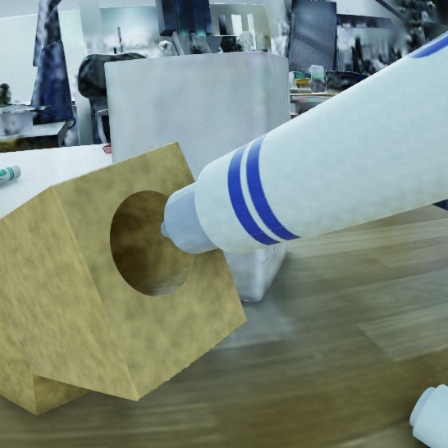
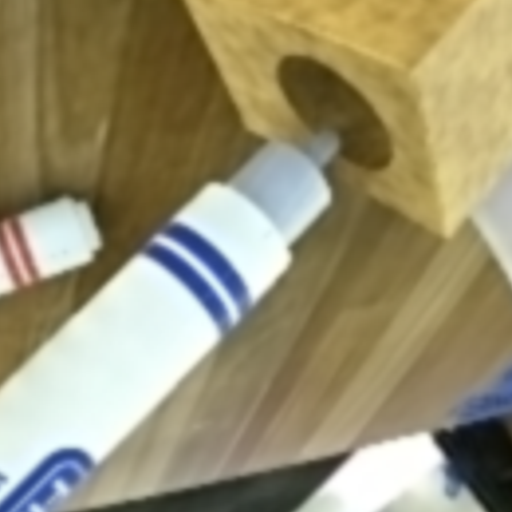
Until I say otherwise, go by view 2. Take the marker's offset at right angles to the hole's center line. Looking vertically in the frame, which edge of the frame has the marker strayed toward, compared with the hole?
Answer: The bottom edge
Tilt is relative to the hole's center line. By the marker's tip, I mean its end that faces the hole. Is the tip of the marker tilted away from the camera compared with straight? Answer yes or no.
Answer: yes
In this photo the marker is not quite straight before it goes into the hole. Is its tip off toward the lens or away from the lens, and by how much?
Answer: Away from the lens, 4°
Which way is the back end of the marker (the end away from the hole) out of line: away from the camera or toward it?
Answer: Toward it
